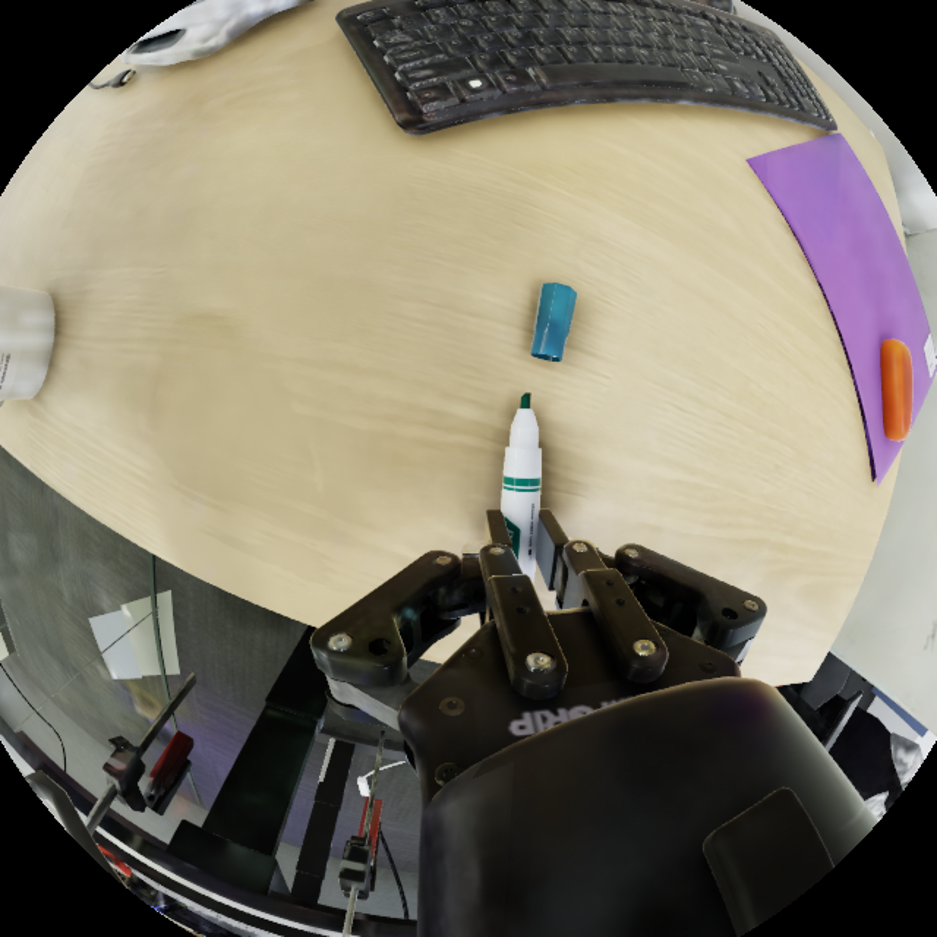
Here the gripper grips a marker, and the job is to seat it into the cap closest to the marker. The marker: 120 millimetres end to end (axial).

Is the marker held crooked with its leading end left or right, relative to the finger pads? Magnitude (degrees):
right, 2 deg
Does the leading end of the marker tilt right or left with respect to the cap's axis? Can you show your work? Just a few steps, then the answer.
Leading end at [526, 392]
50 mm back along its center line: [521, 504]
If it were straight, that would be at [503, 501]
The difference has a component of 18.4 px right
At about 2.21 px/mm, that's 18.4 / 2.21 = 8.3 mm
Its rear end leans asin(8.3 / 50) = 10° that way, so its leading end points left
So: left
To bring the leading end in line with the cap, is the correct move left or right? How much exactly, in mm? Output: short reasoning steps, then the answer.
Leading end at [526, 392], cap at [546, 357]
Gap along the axis ≈ 17.0 mm
Pushed straight in, it lands at [534, 355]
Its miss has a component of 12.2 px left
Scale that way ≈ 2.27 px/mm
Offset = 12.2 / 2.27 = 5.4 mm
So: right, 5.4 mm
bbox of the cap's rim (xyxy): [531, 353, 560, 361]
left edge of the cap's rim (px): [531, 354]
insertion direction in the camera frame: [0.20, -0.97, -0.14]
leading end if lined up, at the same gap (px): [538, 394]
